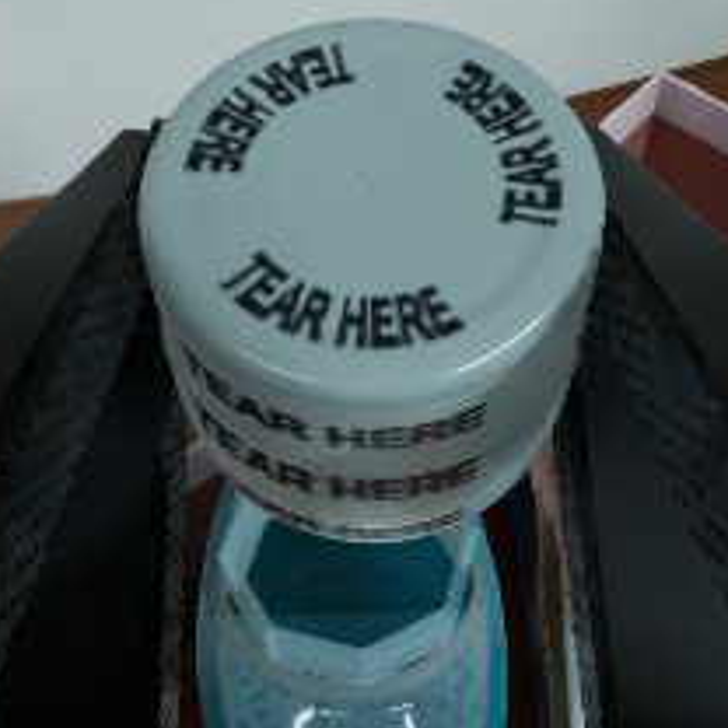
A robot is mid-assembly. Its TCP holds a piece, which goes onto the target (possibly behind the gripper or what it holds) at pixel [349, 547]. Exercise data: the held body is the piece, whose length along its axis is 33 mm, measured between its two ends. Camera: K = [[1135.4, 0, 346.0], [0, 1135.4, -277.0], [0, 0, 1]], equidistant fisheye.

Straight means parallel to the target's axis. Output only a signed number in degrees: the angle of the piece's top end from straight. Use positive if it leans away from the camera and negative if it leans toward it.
-5.8
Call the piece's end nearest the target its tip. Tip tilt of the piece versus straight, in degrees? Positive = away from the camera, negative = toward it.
+5.8°
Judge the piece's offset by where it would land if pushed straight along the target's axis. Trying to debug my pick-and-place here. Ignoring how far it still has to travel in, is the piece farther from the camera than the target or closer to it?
Farther
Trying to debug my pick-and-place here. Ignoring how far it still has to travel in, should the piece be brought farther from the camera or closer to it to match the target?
Closer
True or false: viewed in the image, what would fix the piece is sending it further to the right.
False
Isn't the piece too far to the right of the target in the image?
Yes
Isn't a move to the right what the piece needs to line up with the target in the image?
No
